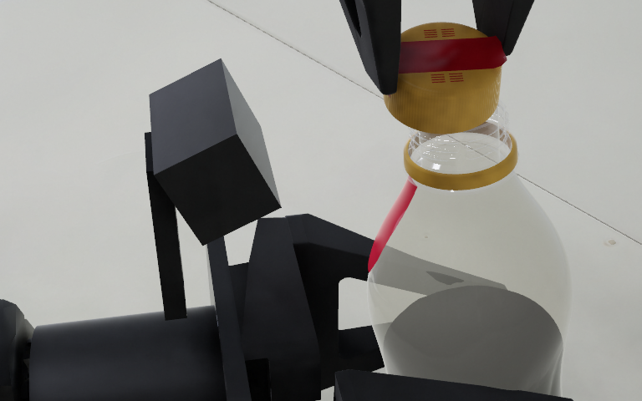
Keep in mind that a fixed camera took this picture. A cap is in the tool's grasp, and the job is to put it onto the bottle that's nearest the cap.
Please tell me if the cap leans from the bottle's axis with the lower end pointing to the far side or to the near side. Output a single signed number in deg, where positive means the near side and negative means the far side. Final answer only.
-13
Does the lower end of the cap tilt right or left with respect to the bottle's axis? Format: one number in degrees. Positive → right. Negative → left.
-6
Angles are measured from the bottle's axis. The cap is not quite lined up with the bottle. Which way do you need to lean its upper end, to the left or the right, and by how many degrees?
To the left, 6°
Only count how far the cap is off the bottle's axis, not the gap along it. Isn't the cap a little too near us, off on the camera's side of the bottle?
Yes
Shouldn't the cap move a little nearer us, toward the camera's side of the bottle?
No
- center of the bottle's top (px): (457, 108)
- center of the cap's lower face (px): (440, 94)
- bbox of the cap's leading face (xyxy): [383, 57, 498, 134]
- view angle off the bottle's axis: 60°
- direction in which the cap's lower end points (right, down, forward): [0.05, 0.67, 0.74]
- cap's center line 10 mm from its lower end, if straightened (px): (438, 59)
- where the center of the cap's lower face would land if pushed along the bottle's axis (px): (442, 121)
